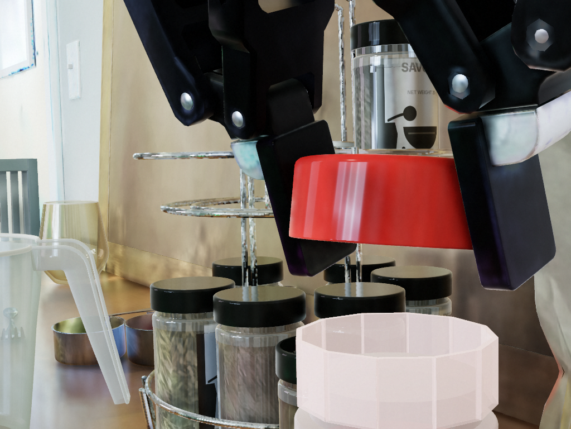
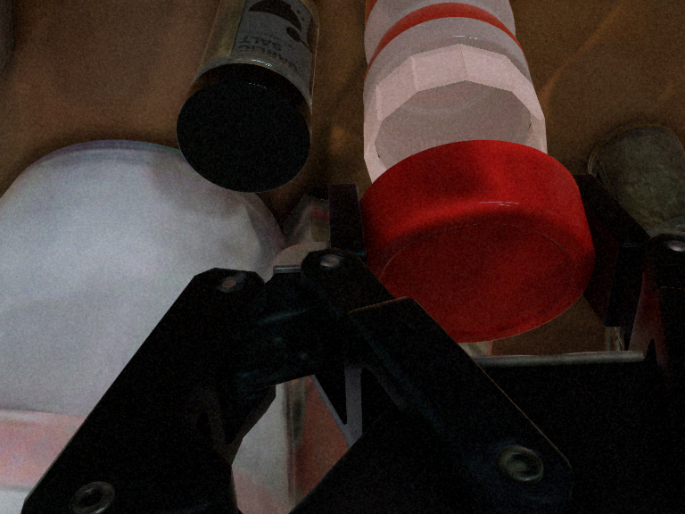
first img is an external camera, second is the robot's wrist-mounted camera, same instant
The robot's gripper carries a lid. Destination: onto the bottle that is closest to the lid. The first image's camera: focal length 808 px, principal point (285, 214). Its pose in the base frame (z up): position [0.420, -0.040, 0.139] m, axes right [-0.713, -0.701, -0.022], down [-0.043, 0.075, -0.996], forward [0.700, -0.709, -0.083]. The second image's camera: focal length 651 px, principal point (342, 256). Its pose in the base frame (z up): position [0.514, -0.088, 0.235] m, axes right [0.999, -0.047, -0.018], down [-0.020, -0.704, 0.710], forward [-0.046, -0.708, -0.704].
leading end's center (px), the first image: (401, 243)
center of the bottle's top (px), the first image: (394, 332)
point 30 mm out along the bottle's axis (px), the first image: (392, 208)
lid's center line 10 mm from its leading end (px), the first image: (403, 202)
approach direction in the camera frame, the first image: [0.02, 1.00, 0.08]
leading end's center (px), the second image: (465, 222)
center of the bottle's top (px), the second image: (455, 157)
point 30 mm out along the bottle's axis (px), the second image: (468, 235)
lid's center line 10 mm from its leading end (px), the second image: (469, 253)
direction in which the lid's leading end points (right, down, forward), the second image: [0.01, -0.79, 0.62]
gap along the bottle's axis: 21 mm
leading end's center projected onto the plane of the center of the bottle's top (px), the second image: (456, 169)
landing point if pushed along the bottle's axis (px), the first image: (402, 329)
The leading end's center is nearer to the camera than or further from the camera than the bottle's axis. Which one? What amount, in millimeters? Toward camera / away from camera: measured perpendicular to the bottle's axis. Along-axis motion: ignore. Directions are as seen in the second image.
4 mm further
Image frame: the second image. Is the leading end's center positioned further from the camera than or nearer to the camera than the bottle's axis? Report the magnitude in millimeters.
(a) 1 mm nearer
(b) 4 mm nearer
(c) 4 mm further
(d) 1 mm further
c
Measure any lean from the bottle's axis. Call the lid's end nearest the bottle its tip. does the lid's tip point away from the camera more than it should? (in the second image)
no
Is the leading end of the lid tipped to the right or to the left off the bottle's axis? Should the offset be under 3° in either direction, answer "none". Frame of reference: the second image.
none
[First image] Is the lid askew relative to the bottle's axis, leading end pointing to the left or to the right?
left
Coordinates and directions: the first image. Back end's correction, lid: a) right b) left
b
